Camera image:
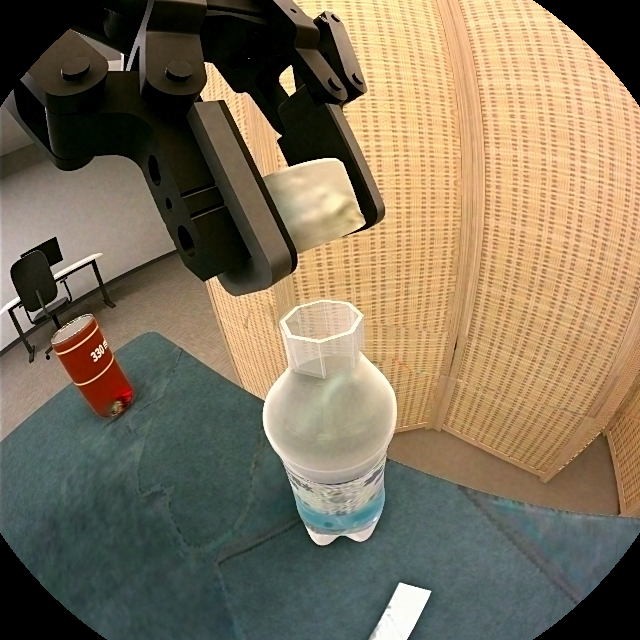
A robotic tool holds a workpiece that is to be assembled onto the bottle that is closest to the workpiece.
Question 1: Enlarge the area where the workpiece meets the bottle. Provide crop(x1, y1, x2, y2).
crop(130, 110, 470, 450)
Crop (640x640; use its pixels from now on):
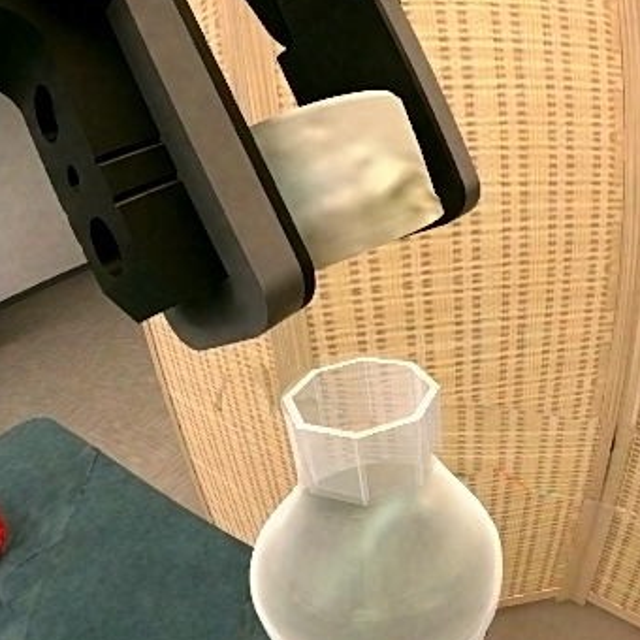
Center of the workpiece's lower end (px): (330, 247)
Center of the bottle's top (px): (360, 392)
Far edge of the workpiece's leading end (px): (332, 235)
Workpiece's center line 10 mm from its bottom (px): (304, 178)
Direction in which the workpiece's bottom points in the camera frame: [0.33, 0.86, 0.40]
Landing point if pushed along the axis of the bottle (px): (353, 409)
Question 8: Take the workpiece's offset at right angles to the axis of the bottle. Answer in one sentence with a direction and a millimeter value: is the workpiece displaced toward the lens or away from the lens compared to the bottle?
It is displaced 5.1 mm toward the lens.
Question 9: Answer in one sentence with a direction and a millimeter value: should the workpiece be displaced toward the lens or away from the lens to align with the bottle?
It should be displaced 5.1 mm away from the lens.
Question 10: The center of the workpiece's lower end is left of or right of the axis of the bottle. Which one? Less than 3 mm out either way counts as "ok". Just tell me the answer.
ok
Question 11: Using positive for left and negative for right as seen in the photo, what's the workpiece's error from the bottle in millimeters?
+1.5 mm
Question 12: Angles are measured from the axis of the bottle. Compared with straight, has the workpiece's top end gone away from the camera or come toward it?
Away
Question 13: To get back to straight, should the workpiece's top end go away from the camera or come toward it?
Toward
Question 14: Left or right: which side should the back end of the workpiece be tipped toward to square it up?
Right
